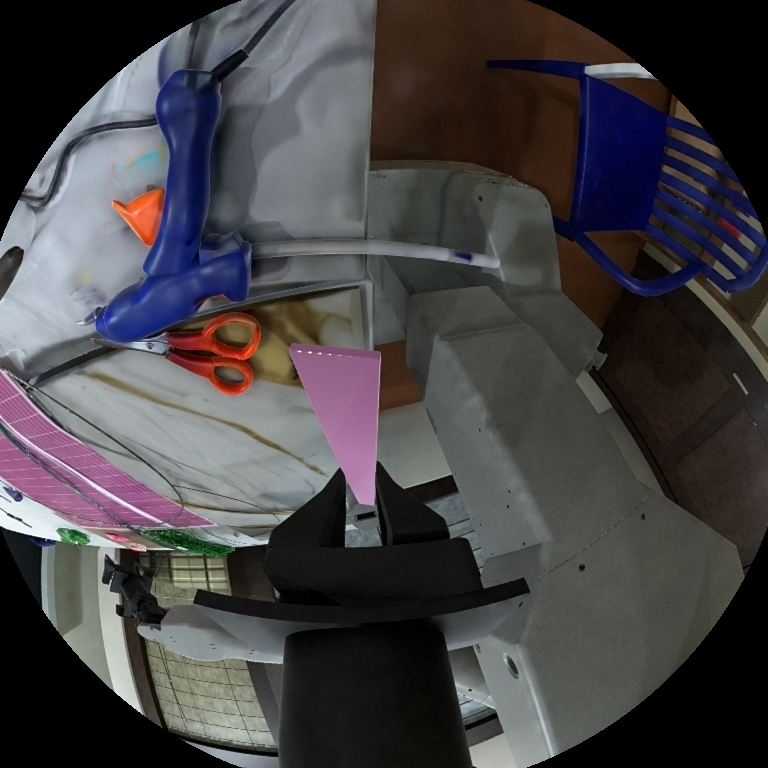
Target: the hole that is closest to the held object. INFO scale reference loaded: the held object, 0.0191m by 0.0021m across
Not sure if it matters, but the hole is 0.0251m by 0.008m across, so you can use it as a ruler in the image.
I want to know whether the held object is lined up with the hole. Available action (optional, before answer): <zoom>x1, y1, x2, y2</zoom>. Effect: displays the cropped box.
<zoom>320, 440, 420, 540</zoom>
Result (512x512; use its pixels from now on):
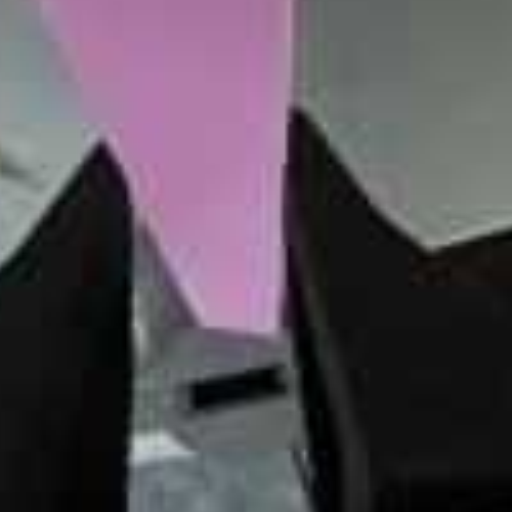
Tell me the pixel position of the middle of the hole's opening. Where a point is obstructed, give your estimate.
(234, 390)
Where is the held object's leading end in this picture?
(238, 326)
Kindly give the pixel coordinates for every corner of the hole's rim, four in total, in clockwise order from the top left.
(182, 385), (279, 365), (286, 395), (189, 415)
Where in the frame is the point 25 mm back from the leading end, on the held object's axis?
(236, 316)
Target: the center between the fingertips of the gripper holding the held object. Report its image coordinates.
(202, 166)
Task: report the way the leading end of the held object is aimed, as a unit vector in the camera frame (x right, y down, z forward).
[-0.04, 0.49, 0.87]
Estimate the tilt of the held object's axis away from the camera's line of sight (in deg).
5
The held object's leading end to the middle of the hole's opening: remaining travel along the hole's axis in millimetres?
Unclear from nearly end-on: probably 0 to 36 mm. A look from the side would help.
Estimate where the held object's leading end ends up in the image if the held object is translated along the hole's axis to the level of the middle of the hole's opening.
(237, 327)
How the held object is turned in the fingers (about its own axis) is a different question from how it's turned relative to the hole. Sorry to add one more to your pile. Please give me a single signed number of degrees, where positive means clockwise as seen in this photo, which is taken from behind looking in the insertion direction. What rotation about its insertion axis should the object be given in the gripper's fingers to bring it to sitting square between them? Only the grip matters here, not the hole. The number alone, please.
-12
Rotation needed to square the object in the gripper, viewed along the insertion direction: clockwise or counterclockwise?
Counterclockwise
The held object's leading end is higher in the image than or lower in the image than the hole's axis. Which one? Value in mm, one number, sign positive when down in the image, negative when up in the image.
-16.5
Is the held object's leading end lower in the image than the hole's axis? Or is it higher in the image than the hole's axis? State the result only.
Higher
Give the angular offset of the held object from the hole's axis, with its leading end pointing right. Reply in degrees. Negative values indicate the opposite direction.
2
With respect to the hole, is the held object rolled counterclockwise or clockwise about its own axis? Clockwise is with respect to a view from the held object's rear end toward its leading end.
Clockwise
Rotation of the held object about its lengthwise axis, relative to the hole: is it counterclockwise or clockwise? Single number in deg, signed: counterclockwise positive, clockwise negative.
-21
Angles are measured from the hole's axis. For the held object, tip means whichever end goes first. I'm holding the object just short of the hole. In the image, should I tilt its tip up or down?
Up
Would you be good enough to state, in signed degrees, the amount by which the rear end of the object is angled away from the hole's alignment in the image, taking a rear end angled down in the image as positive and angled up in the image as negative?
-5°
